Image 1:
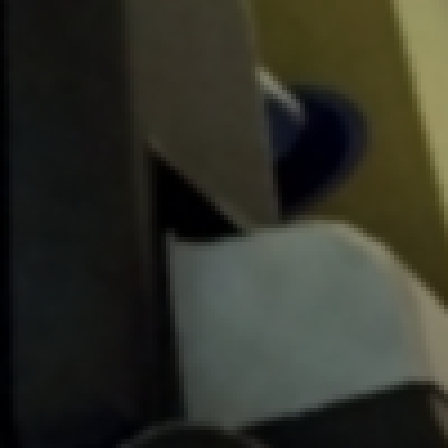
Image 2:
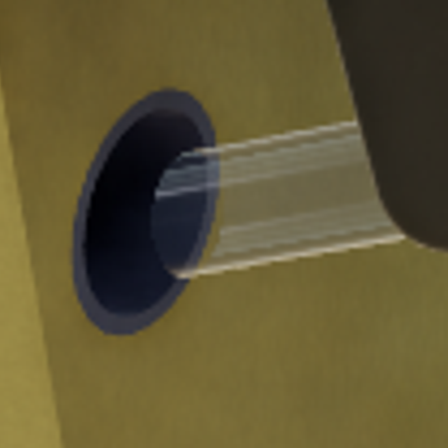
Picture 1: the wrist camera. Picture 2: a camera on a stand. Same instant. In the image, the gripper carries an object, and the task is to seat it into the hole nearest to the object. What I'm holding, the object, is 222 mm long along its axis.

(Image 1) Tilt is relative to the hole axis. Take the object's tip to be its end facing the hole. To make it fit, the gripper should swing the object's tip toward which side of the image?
Left
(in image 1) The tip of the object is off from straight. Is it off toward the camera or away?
away
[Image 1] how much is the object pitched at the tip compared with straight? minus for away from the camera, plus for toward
-10.3°
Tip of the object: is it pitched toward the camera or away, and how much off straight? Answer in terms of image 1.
Away, 10.3°
